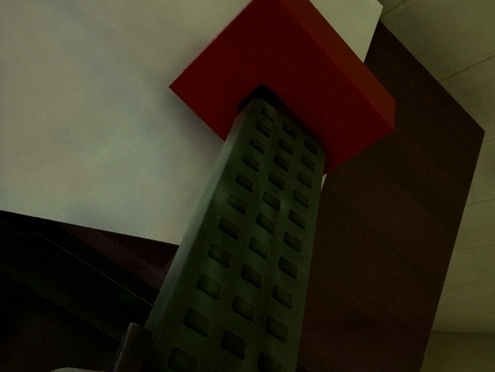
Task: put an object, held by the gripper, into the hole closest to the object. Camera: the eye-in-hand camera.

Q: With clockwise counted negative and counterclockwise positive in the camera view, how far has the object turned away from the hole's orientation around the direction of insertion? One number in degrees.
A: +7°
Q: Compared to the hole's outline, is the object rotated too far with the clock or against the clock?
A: against
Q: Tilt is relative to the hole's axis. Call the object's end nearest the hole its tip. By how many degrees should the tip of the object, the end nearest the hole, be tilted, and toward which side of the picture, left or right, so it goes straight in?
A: 3° to the right
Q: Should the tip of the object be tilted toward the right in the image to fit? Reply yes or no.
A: yes
